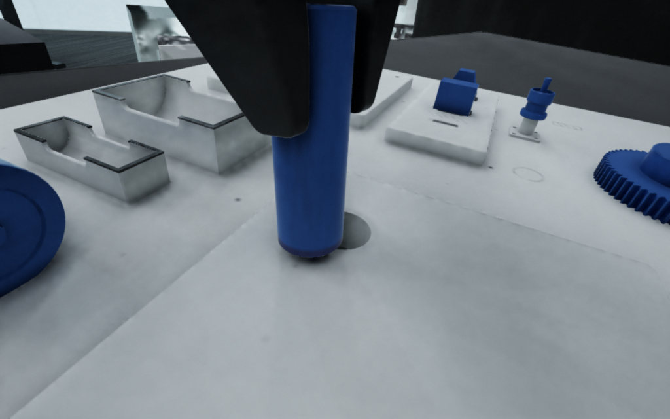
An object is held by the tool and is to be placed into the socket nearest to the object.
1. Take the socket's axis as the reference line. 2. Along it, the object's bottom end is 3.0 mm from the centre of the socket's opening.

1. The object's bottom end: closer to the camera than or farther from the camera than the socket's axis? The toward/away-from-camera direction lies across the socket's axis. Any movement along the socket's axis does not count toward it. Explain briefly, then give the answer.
Bottom at (310, 237), socket at (340, 228)
Gap along the axis ≈ 3.0 mm
Pushed straight in, it lands at (309, 246)
Its miss has a component of 21.3 px closer to the camera
Scale that way ≈ 2.42 px/mm
Offset = 21.3 / 2.42 = 8.8 mm
Final answer: closer

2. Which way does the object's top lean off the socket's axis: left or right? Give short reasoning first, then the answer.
Bottom at (310, 237)
50 mm back along its center line: (311, 4)
If it were straight, that would be at (326, 6)
The difference has a component of 16.7 px left
At about 5.96 px/mm, that's 16.7 / 5.96 = 2.8 mm
Its top leans asin(2.8 / 50) = 3° that way, so its bottom points right
Final answer: left

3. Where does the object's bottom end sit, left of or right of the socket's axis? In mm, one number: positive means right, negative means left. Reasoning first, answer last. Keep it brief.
Bottom at (310, 237), socket at (340, 228)
Gap along the axis ≈ 3.0 mm
Pushed straight in, it lands at (309, 246)
Its miss has a component of 28.8 px left
Scale that way ≈ 3.76 px/mm
Offset = 28.8 / 3.76 = 7.7 mm
Final answer: -7.7

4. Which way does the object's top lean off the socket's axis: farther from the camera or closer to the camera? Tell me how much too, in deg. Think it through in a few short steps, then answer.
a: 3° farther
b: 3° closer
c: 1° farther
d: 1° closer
Bottom at (310, 237)
50 mm back along its center line: (311, 4)
If it were straight, that would be at (326, 6)
The difference has a component of 1.7 px farther from the camera
At about 0.68 px/mm, that's 1.7 / 0.68 = 2.5 mm
Its top leans asin(2.5 / 50) = 3° that way, so its bottom points closer to the camera
Final answer: a

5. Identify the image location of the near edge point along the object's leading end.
(306, 258)

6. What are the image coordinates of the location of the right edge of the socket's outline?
(371, 231)

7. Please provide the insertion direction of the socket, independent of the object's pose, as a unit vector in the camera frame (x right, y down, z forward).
[-0.10, 0.81, 0.57]

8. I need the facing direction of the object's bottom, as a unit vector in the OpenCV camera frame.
[-0.04, 0.85, 0.53]
